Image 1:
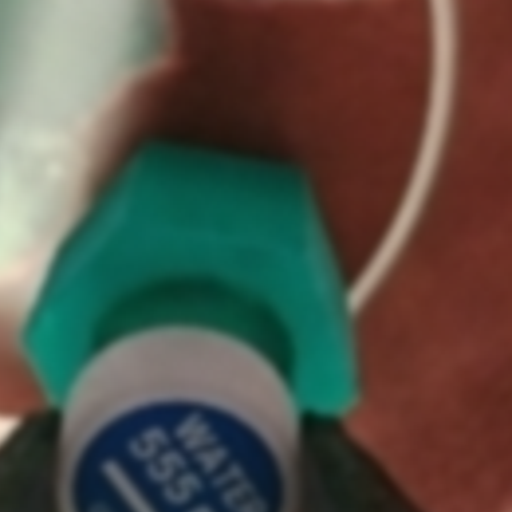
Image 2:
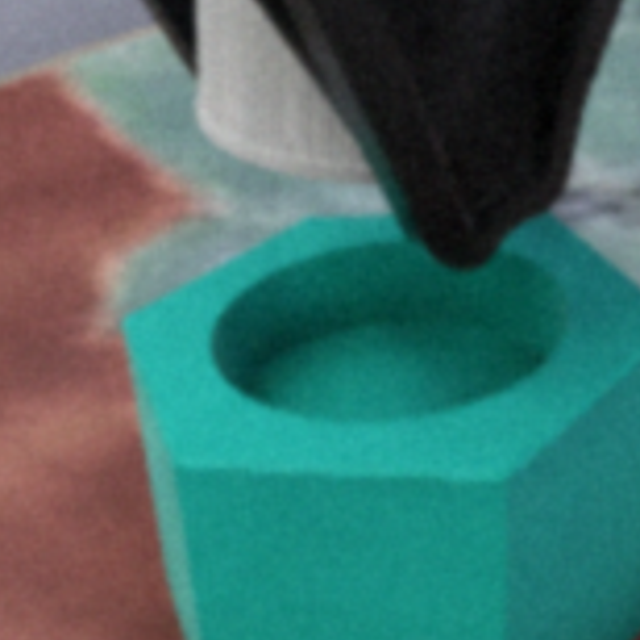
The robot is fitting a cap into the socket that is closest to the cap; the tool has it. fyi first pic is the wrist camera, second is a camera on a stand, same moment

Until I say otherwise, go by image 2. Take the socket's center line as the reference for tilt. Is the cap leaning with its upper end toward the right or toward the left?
Its upper end is leaning toward the right.
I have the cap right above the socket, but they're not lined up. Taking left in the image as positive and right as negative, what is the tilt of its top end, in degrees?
-7°
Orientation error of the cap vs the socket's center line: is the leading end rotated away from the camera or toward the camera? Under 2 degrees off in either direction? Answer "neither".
neither
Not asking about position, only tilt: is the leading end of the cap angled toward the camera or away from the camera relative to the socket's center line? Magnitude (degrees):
1 degree away
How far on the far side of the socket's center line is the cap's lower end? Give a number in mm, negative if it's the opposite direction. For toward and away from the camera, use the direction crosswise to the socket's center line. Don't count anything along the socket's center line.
+0.6
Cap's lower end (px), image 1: (179, 434)
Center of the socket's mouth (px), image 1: (189, 370)
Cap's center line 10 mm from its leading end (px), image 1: (178, 474)
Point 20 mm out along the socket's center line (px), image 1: (177, 451)
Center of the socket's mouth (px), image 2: (389, 320)
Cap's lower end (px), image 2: (385, 109)
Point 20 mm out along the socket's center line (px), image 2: (365, 95)
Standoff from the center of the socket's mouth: 18.4 mm
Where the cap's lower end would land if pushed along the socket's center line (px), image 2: (405, 315)
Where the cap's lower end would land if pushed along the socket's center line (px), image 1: (190, 361)
